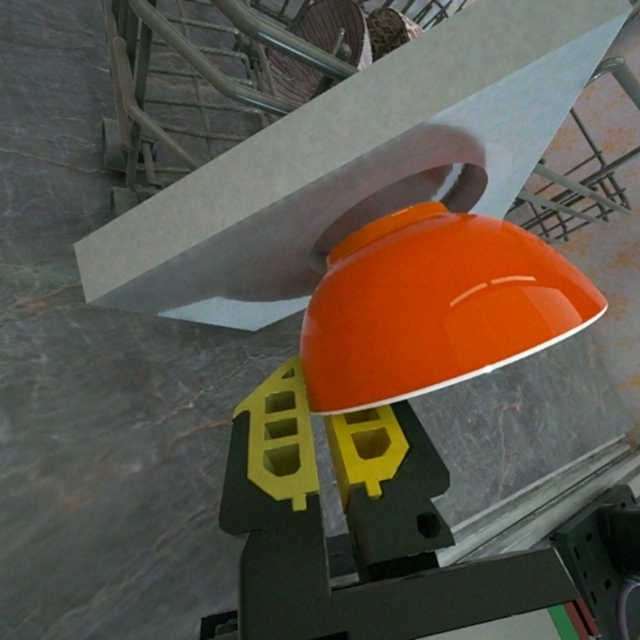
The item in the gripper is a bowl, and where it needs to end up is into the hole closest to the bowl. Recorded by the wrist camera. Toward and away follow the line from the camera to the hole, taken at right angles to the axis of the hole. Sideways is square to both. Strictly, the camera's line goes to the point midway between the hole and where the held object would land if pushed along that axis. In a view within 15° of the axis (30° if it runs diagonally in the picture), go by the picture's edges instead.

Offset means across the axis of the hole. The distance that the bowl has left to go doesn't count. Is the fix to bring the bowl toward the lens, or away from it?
Away from the lens, 10.5 mm.
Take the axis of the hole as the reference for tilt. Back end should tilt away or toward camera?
toward
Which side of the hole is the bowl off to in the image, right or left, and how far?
Left, 5.5 mm
